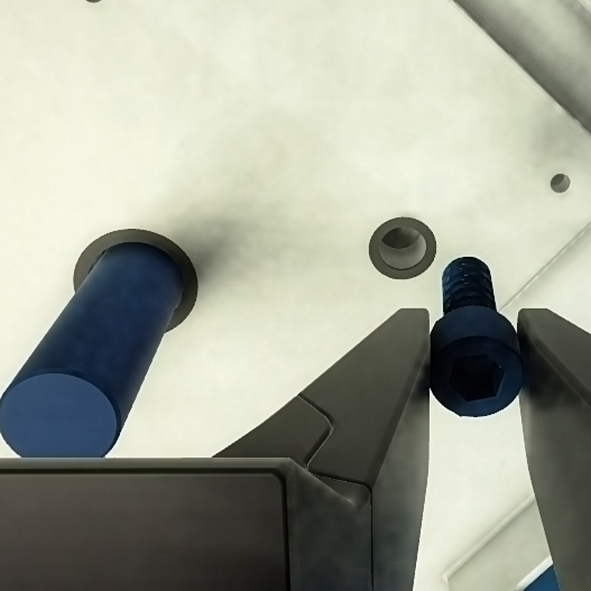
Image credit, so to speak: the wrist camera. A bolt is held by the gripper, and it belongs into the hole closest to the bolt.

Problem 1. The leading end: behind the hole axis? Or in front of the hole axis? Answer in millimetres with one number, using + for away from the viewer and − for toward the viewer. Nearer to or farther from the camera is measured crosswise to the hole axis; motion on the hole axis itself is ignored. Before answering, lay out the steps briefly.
Leading end at x=466, y=277, hole at x=402, y=248
Gap along the axis ≈ 18.6 mm
Pushed straight in, it lands at x=452, y=232
Its miss has a component of 4.4 px toward the viewer
Scale that way ≈ 4.89 px/mm
Offset = 4.4 / 4.89 = 0.9 mm
Answer: -0.9

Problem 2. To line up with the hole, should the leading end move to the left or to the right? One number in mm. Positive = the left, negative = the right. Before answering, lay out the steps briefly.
Leading end at x=466, y=277, hole at x=402, y=248
Gap along the axis ≈ 18.6 mm
Pushed straight in, it lands at x=452, y=232
Its miss has a component of 52.0 px to the right
Scale that way ≈ 5.34 px/mm
Offset = 52.0 / 5.34 = 9.7 mm
Answer: 9.7

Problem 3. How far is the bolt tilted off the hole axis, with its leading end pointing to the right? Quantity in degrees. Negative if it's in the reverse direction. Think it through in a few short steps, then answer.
Leading end at x=466, y=277
20 mm back along its center line: x=472, y=343
If it were straight, that would be at x=486, y=340
The difference has a component of 13.8 px to the left
At about 7.11 px/mm, that's 13.8 / 7.11 = 1.9 mm
Its tail end leans asin(1.9 / 20) = 5° that way, so its leading end points to the right
Answer: 5

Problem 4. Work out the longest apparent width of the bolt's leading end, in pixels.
49 px

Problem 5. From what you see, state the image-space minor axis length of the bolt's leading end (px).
44 px

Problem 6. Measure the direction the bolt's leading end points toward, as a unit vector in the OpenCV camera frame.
[0.00, -0.31, 0.95]
